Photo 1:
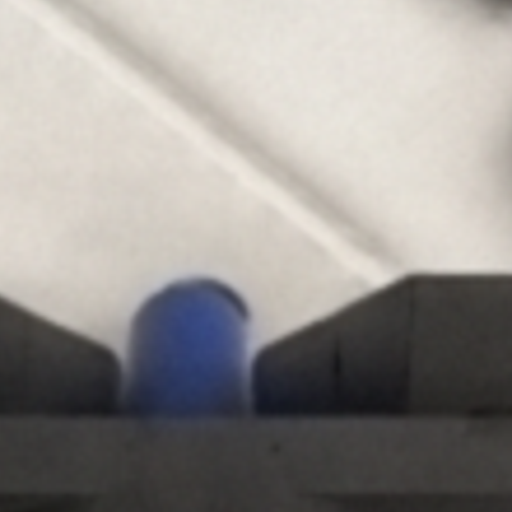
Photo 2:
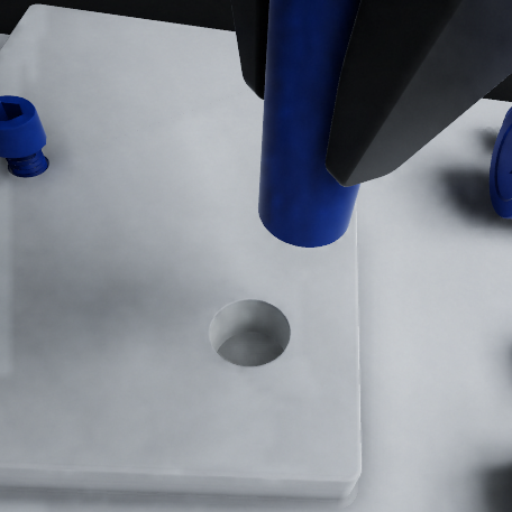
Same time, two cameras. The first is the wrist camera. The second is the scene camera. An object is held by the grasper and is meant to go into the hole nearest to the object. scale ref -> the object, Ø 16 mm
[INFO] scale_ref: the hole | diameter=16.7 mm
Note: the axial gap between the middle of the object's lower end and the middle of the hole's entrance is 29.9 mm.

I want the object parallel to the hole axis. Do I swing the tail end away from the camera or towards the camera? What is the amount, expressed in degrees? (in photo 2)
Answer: Away, 3°
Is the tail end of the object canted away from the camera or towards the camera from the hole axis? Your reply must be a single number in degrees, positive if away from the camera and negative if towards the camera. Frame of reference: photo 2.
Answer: -3
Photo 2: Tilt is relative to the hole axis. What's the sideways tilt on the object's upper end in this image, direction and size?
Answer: Right, 2°
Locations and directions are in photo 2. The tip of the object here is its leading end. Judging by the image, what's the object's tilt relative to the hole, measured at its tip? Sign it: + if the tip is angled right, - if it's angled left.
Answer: -2°
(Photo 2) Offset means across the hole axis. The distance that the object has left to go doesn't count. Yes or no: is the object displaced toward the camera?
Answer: No
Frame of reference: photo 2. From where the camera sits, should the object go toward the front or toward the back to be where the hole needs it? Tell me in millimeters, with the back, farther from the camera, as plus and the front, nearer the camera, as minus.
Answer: -6.1 mm
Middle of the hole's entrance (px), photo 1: (197, 328)
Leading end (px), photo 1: (187, 340)
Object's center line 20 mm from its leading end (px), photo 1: (186, 407)
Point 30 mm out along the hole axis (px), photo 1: (183, 414)
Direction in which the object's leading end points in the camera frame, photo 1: [-0.04, -0.43, 0.90]
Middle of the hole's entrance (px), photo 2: (250, 331)
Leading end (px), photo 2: (304, 213)
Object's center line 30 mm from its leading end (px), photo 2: (332, 49)
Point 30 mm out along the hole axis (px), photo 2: (248, 235)
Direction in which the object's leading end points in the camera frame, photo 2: [-0.18, 0.50, 0.85]
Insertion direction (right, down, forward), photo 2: [-0.14, 0.55, 0.83]
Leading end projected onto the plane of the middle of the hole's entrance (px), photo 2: (294, 310)
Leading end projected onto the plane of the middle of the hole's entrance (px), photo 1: (201, 262)
